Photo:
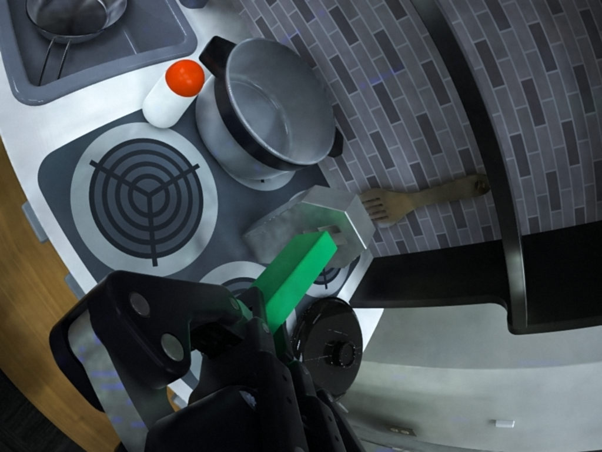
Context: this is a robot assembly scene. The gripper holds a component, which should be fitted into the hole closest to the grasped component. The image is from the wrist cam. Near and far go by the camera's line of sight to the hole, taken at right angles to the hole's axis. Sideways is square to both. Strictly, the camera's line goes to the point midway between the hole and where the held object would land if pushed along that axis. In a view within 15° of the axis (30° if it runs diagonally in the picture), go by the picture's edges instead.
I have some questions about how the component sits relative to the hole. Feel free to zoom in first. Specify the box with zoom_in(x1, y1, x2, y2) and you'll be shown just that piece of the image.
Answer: zoom_in(250, 180, 400, 330)
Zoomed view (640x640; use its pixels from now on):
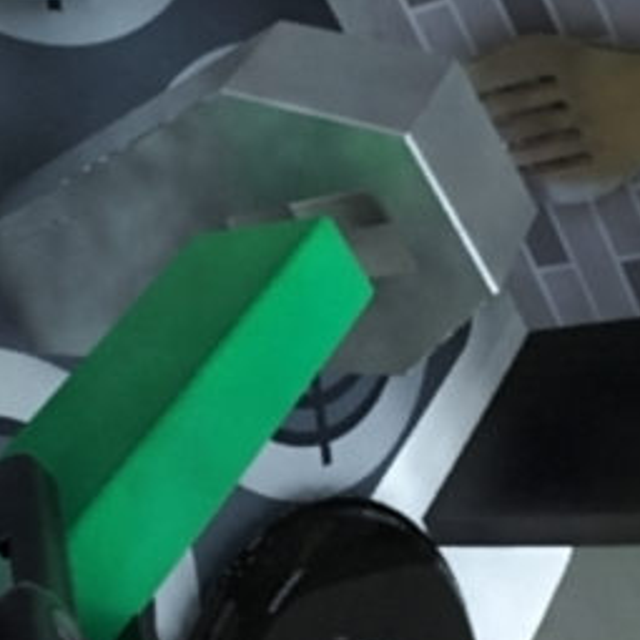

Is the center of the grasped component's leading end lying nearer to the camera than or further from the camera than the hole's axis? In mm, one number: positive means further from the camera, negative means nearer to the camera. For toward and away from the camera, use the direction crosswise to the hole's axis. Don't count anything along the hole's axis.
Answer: -3.6

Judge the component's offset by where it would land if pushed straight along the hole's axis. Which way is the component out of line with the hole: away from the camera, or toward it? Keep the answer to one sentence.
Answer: It is out of line toward the camera.

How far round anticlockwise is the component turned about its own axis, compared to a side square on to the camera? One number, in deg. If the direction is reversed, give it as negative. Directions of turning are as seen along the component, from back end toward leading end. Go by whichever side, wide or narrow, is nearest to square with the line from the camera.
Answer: -30.1

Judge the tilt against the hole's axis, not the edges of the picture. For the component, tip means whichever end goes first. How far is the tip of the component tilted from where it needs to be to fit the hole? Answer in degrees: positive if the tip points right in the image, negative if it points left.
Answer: +3.2°

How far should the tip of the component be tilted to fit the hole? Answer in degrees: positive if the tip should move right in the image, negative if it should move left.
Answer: -3.2°

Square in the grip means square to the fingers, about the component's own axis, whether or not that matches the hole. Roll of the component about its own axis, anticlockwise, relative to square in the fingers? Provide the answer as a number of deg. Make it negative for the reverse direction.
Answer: -3.4

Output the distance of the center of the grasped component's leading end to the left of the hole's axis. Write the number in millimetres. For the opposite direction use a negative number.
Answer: +3.0

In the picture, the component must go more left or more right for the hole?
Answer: More right

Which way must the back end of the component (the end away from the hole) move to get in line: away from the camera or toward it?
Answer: Toward it

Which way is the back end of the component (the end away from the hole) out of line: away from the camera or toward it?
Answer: Away from the camera

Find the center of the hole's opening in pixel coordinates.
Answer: (318, 243)

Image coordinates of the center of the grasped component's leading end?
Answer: (282, 260)

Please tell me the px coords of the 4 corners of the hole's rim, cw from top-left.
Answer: (222, 218), (369, 186), (420, 270), (272, 293)

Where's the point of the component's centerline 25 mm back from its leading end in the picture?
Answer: (189, 376)

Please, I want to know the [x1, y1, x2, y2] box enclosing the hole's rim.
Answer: [222, 186, 420, 293]

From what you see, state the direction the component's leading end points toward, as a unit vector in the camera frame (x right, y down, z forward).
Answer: [0.53, -0.60, 0.60]

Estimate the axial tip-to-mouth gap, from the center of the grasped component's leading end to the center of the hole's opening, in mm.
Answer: 9.7

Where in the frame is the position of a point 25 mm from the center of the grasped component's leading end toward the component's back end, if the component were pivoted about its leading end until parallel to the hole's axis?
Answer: (200, 379)

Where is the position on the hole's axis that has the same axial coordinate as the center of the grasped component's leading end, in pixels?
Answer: (290, 284)

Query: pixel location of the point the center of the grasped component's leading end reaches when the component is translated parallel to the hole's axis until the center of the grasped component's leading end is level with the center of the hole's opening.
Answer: (310, 219)
